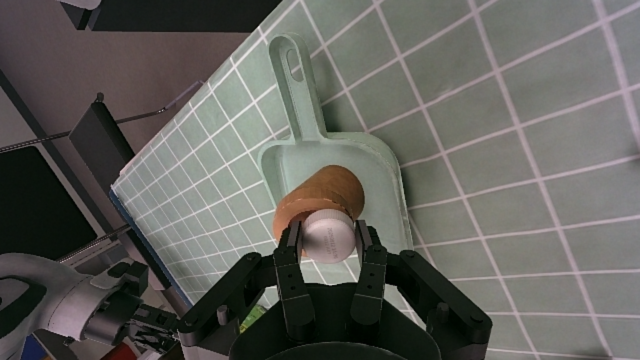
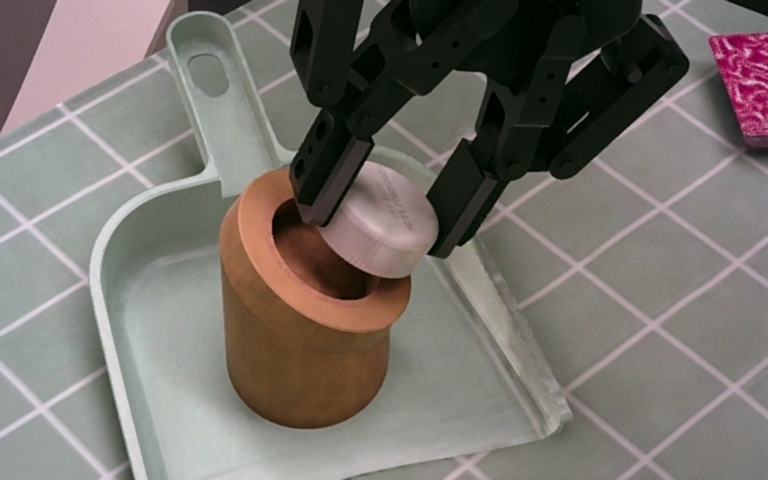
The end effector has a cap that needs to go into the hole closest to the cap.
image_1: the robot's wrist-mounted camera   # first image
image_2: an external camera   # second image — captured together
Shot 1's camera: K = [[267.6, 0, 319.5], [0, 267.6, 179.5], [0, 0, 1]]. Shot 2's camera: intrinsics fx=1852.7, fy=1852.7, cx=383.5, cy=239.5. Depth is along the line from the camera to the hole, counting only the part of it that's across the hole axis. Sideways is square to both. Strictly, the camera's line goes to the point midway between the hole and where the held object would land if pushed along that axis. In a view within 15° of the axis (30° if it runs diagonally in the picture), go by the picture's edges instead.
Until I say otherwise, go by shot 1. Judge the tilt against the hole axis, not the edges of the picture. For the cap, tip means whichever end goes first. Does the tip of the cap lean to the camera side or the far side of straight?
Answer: It leans to the far side, by 8°.
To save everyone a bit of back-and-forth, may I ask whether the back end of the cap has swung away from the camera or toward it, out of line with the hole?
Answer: Toward
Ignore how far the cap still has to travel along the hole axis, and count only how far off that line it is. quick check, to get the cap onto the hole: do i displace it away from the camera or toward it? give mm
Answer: away from the camera, 5.1 mm
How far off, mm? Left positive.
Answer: -12.0 mm
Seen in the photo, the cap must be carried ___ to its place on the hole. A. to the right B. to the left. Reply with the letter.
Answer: B
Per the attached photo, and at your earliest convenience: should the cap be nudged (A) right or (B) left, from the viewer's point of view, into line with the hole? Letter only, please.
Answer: B
